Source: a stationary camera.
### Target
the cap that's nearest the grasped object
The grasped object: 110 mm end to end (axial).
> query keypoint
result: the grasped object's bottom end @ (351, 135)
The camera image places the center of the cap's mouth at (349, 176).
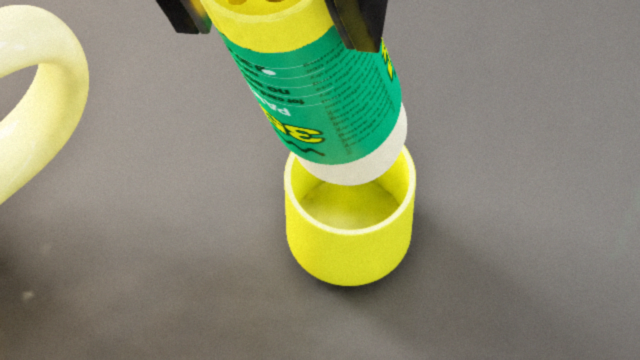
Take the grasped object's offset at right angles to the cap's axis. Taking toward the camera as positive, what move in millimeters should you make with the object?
4.9 mm
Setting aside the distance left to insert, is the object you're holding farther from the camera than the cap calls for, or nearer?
Farther
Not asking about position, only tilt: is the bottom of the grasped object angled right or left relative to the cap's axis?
Right
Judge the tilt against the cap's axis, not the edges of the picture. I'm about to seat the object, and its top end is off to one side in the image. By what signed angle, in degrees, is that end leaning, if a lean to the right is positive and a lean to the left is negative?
-9.3°
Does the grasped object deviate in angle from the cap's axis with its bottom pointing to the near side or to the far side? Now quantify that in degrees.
10.4° to the far side
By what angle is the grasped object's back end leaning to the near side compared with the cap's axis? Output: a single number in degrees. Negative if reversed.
10.4
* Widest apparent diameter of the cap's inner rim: 119 px
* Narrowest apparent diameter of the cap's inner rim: 104 px
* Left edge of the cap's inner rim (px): (290, 175)
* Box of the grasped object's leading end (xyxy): [299, 84, 404, 186]
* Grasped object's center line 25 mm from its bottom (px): (334, 99)
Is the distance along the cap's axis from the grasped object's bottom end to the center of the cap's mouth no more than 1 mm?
No
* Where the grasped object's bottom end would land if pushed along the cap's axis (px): (351, 158)
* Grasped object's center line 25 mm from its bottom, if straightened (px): (352, 80)
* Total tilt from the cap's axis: 13.9°
